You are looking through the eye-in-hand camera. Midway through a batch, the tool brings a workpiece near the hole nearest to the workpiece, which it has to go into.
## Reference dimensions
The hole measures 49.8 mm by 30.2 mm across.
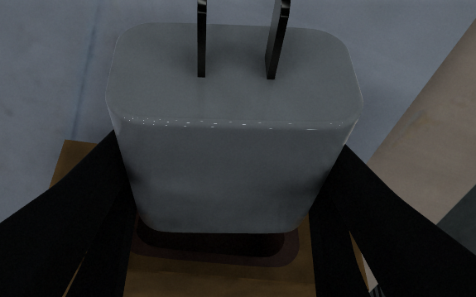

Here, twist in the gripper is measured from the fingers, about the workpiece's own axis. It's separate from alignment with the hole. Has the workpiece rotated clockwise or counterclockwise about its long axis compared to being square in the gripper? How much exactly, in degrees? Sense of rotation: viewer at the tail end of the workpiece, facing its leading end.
counterclockwise, 2°
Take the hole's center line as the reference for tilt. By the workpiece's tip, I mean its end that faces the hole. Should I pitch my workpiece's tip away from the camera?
No.
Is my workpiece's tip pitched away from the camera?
Yes.
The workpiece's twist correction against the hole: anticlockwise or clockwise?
The twist correction is clockwise.
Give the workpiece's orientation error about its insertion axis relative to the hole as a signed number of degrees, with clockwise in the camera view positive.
-2°
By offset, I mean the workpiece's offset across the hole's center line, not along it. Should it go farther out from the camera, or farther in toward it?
Farther out from the camera, 3.1 mm.
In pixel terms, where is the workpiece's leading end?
(222, 192)
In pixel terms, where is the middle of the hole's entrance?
(212, 210)
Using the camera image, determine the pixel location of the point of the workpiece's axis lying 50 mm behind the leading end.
(236, 61)
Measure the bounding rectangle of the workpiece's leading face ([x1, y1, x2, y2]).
[141, 154, 302, 235]
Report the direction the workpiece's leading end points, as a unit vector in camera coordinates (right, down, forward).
[-0.06, 0.55, 0.83]
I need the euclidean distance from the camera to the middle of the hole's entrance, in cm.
13.0 cm
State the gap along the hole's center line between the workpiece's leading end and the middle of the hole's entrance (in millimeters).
17.3 mm
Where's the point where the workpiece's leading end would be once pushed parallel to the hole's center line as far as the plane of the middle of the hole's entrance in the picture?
(211, 219)
